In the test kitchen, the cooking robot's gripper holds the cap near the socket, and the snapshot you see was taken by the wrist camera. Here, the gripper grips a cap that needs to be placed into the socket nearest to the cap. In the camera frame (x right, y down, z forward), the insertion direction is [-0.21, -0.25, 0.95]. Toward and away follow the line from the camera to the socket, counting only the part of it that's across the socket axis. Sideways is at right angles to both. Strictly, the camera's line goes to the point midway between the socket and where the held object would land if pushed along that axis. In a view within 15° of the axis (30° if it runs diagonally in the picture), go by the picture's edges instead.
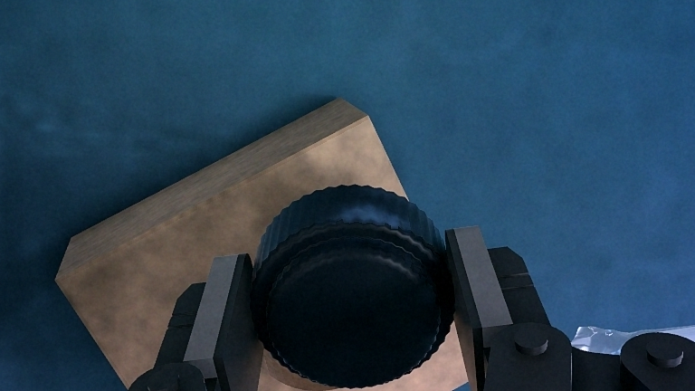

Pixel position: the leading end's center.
(351, 268)
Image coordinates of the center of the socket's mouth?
(325, 317)
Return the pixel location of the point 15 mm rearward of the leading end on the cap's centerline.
(352, 309)
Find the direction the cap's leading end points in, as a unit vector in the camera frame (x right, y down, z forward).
[-0.01, -0.47, 0.88]
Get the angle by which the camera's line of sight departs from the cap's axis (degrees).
34
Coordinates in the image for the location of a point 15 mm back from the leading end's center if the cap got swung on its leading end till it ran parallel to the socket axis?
(367, 293)
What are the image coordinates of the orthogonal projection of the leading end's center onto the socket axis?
(353, 374)
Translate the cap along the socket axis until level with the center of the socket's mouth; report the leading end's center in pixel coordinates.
(323, 225)
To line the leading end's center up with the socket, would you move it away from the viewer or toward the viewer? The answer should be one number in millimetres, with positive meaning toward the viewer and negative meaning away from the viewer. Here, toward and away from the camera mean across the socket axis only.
-22.9
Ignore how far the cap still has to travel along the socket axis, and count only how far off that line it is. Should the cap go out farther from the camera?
Yes
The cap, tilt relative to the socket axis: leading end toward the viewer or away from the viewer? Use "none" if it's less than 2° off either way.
Toward
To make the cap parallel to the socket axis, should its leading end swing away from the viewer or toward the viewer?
Away
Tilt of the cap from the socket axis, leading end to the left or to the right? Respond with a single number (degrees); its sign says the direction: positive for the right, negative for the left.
+16
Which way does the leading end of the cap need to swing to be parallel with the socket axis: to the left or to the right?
Left
